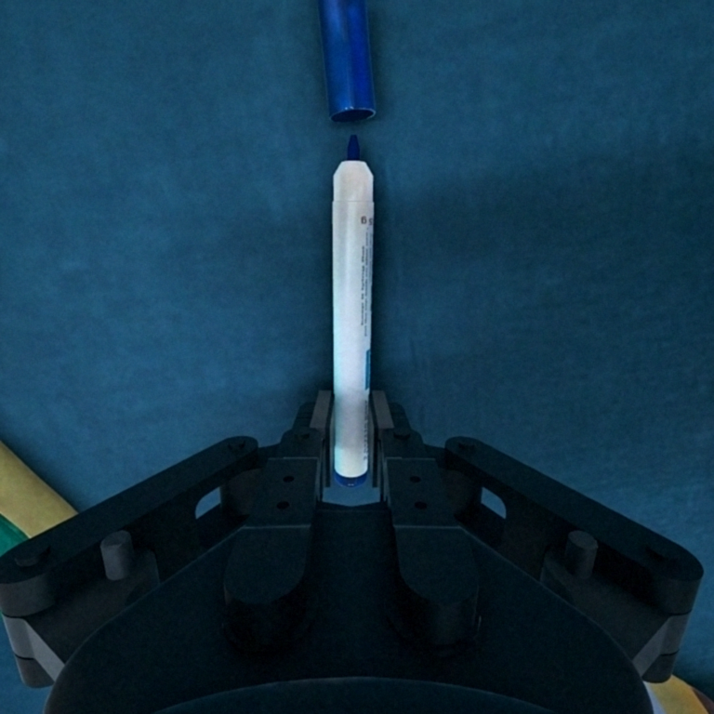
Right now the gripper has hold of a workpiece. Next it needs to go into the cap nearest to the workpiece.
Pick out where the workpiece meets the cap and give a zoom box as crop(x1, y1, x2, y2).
crop(250, 70, 400, 220)
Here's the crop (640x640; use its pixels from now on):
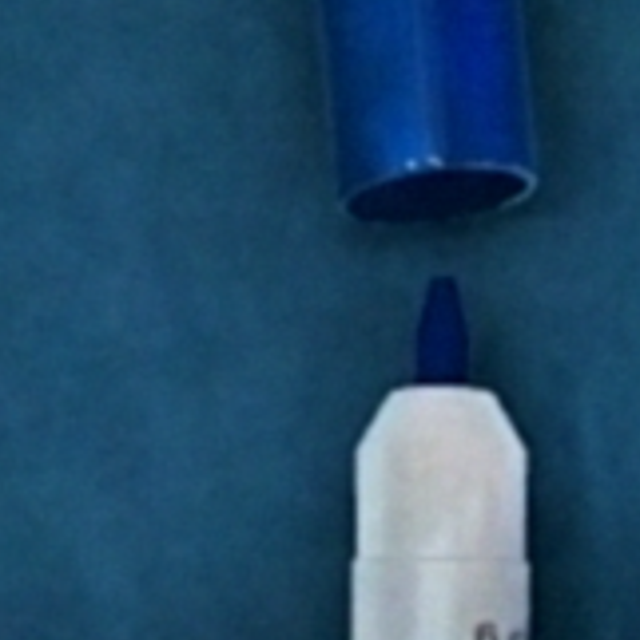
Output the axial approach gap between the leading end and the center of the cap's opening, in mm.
5.5
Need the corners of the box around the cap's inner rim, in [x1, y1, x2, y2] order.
[346, 167, 528, 223]
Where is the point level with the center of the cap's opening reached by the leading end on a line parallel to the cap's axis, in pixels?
(434,196)
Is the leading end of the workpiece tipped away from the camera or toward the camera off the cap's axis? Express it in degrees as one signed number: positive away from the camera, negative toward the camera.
0
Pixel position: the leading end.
(442,279)
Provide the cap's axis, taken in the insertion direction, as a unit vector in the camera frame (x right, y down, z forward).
[-0.11, -0.94, -0.32]
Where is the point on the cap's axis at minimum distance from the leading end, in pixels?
(445,279)
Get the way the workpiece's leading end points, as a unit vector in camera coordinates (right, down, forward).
[0.01, -0.95, -0.32]
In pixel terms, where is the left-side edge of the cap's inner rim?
(346,208)
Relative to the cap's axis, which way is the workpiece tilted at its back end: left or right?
Left
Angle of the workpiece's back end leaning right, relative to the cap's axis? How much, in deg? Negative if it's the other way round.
-7
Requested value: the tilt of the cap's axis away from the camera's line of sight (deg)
76
